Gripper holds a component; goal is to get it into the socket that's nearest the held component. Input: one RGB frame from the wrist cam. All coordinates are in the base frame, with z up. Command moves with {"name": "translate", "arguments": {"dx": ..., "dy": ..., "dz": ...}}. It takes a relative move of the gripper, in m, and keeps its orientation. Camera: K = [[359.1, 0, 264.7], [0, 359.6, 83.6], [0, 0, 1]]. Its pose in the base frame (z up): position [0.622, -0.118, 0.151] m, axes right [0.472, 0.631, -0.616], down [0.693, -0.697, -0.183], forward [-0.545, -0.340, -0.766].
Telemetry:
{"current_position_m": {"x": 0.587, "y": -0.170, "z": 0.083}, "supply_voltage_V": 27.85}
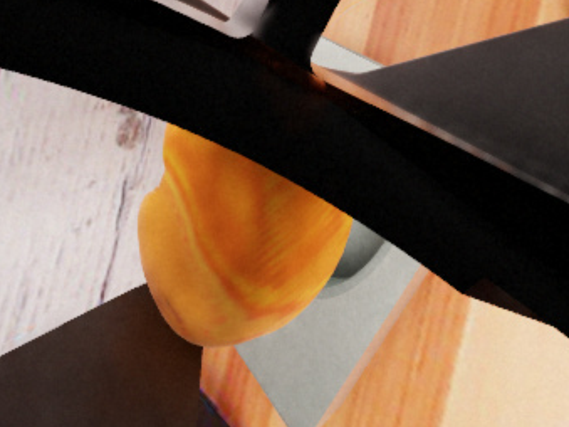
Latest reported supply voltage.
27.85 V

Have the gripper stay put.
{"name": "translate", "arguments": {"dx": 0.000, "dy": 0.000, "dz": 0.000}}

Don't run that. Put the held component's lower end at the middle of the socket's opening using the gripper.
{"name": "translate", "arguments": {"dx": -0.005, "dy": -0.008, "dz": -0.049}}
